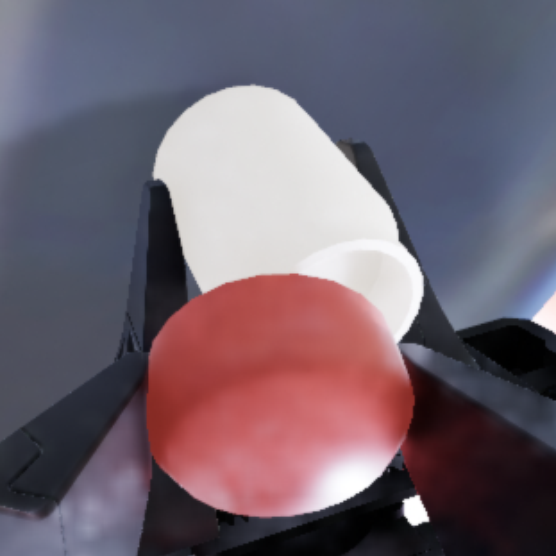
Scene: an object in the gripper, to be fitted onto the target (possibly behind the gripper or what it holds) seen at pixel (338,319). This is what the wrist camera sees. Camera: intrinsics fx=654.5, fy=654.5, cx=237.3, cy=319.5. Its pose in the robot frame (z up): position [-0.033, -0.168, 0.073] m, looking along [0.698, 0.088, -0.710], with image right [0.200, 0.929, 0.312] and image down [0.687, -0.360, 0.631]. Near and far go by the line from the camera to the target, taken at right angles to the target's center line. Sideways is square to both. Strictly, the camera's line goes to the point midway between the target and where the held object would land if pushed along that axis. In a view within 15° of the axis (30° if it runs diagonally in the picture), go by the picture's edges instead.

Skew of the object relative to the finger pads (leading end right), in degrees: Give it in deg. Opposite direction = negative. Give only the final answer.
-1

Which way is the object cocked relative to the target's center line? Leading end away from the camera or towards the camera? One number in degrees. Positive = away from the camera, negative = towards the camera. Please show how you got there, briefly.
Leading end at [271, 372]
10 mm back along its center line: [278, 418]
If it were straight, that would be at [294, 415]
The difference has a component of 4.1 px towards the camera
At about 3.8 px/mm, that's 4.1 / 3.8 = 1.1 mm
Its rear end leans asin(1.1 / 10) = 6° that way, so its leading end points away from the camera
Answer: 6

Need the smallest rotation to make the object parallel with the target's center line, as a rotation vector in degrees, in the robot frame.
[-14, 3, 0]

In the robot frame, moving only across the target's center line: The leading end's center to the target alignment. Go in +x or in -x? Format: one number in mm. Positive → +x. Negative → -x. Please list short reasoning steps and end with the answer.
Move right ≈ 14.5 mm, along [-0.22, 0.97, 0.00]
Move away from the camera ≈ 4.8 mm, along [0.97, 0.22, 0.00]
x: 14.5 × -0.22 + 4.8 × 0.97 = 1.5 mm
Answer: 1.5
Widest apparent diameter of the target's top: 192 px
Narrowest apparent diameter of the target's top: 125 px
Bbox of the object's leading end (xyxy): [146, 273, 395, 449]
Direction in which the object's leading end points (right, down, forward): [-0.07, -0.66, 0.75]
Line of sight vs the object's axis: 47°
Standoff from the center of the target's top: 6.9 mm
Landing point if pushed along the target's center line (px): [258, 345]
